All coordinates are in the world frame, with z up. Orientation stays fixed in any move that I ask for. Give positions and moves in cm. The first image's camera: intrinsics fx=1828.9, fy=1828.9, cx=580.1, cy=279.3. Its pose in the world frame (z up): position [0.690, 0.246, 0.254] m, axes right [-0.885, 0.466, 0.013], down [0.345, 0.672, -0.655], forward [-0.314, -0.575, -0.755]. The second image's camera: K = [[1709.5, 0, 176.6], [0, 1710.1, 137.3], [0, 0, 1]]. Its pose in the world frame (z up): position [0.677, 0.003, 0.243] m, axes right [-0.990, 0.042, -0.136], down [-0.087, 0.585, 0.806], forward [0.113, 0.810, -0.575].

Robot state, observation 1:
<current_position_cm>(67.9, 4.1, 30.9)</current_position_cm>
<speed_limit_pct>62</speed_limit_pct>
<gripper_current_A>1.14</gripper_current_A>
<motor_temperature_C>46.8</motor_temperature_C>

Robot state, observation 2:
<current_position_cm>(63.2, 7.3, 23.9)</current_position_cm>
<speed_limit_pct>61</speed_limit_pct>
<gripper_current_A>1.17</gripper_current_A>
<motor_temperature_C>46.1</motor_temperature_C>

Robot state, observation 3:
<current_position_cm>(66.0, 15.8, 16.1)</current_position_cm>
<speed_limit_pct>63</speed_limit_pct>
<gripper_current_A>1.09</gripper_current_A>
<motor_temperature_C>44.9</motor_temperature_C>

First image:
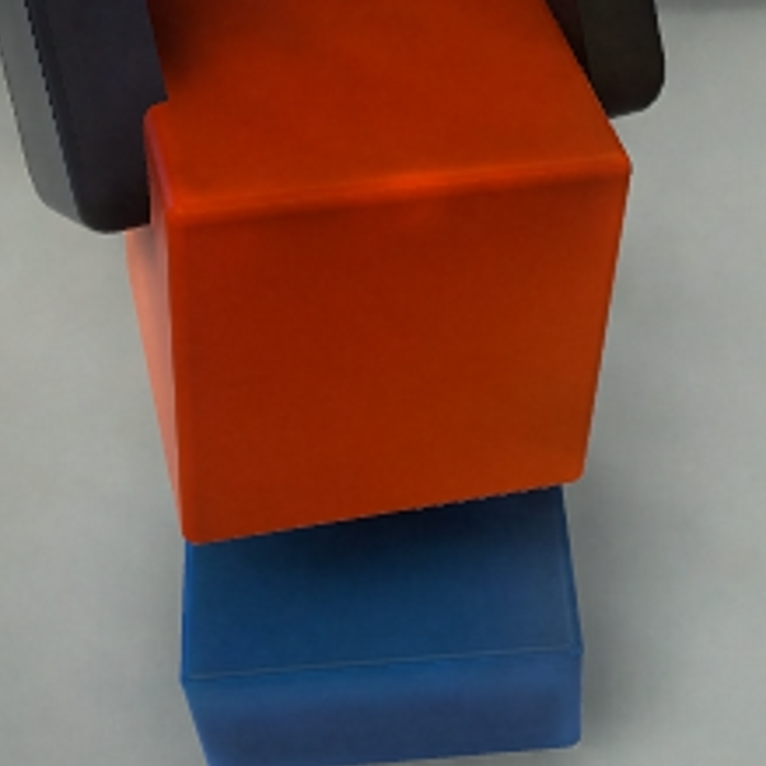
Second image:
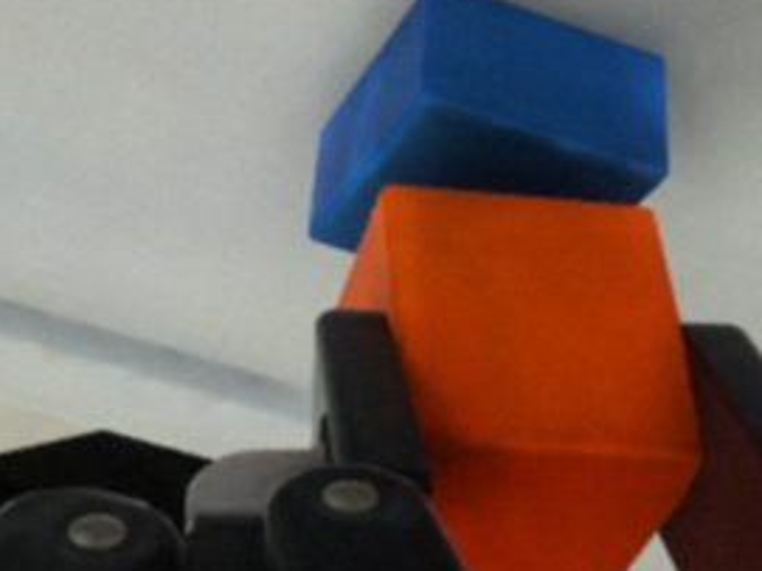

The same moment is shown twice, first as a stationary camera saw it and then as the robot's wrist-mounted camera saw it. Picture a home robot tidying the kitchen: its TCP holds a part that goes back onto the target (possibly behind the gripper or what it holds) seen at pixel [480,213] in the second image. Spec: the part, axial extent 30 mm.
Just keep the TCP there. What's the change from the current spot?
(0.0, 0.0, 0.0)

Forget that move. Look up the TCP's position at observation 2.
(63.2, 7.3, 23.9)
